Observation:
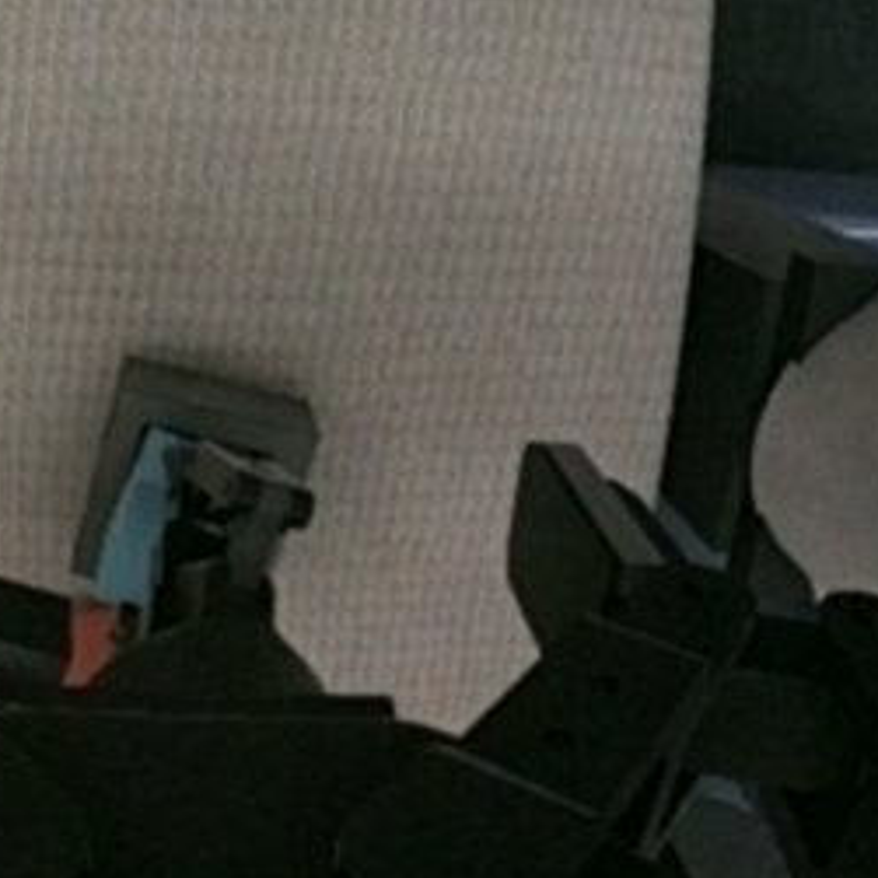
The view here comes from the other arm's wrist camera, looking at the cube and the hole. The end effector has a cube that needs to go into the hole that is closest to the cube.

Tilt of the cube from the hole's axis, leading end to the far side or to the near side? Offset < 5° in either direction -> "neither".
neither
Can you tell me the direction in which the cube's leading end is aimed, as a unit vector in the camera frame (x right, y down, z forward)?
[0.03, -0.35, 0.94]
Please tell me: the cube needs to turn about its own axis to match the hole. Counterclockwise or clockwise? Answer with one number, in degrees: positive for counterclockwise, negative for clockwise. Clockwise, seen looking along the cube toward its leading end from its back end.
+6
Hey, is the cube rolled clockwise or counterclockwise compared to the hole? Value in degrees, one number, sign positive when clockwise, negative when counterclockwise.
+6
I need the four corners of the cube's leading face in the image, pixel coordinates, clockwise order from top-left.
(150, 426), (271, 473), (223, 577), (106, 533)
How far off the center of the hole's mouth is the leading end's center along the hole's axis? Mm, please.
Unclear from this far: probably 0 to 40 mm. A closer look would settle it.
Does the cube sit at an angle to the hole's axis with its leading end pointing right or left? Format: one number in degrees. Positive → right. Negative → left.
+4
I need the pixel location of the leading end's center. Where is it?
(187, 503)
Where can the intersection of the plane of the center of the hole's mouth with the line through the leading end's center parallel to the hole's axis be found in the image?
(187, 498)
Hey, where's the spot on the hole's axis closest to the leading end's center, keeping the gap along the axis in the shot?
(191, 504)
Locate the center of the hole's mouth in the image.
(191, 498)
